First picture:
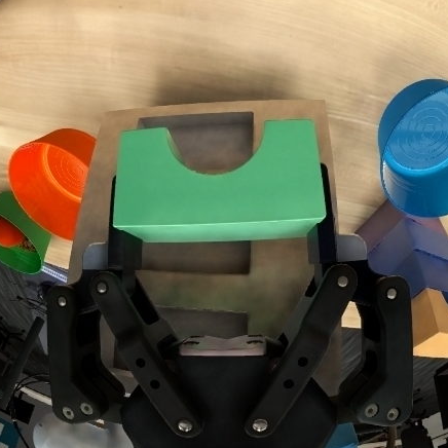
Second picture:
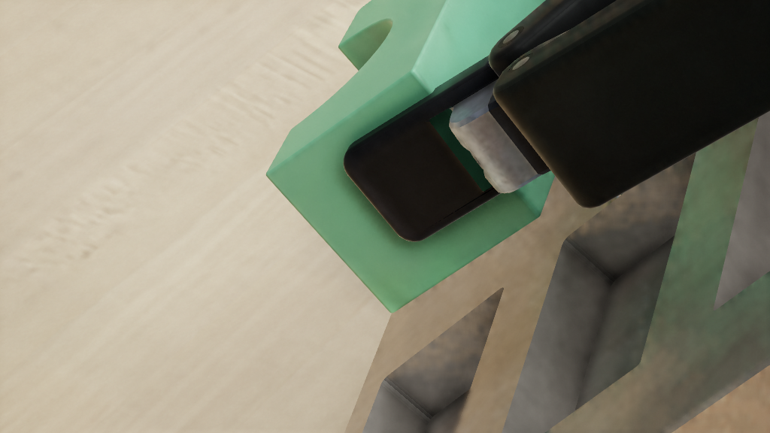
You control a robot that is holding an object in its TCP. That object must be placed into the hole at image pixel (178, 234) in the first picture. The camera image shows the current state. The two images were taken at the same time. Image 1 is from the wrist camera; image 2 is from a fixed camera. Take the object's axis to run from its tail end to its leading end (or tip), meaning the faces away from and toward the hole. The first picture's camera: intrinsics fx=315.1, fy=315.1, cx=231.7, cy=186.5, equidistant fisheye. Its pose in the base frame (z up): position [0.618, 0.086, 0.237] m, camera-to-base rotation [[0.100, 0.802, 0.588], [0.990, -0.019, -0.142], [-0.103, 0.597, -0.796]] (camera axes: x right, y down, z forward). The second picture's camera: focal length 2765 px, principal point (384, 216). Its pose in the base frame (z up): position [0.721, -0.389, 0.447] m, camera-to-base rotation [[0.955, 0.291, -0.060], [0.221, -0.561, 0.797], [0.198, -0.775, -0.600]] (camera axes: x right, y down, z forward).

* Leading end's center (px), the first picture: (224, 200)
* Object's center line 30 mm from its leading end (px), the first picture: (216, 178)
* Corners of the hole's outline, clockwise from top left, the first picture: (121, 199), (252, 199), (249, 275), (110, 267)
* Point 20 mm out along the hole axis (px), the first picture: (167, 223)
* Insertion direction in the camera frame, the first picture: [0.13, 0.40, 0.91]
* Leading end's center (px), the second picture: (505, 175)
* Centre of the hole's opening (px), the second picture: (599, 296)
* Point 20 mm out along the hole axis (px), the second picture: (524, 229)
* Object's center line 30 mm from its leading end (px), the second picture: (407, 65)
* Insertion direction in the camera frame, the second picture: [0.73, 0.64, 0.23]
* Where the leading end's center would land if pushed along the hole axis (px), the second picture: (584, 246)
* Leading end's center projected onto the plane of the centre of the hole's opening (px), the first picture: (230, 215)
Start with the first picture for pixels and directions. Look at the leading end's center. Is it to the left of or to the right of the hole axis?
Right
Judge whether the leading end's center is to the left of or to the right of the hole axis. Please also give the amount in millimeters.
Right, 27.7 mm
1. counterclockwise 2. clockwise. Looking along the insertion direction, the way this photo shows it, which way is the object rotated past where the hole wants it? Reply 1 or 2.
1
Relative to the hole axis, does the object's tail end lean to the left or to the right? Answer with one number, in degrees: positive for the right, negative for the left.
3
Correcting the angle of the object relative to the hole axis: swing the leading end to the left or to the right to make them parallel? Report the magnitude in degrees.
Right, 3 degrees
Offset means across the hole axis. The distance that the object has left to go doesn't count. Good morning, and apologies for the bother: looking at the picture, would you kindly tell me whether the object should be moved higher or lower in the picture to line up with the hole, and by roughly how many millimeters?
Lower, by 9.8 mm
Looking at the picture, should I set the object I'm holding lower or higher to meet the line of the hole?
lower
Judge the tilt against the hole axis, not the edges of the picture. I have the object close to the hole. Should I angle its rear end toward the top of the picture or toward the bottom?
Top
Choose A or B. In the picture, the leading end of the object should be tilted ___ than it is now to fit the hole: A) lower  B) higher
A
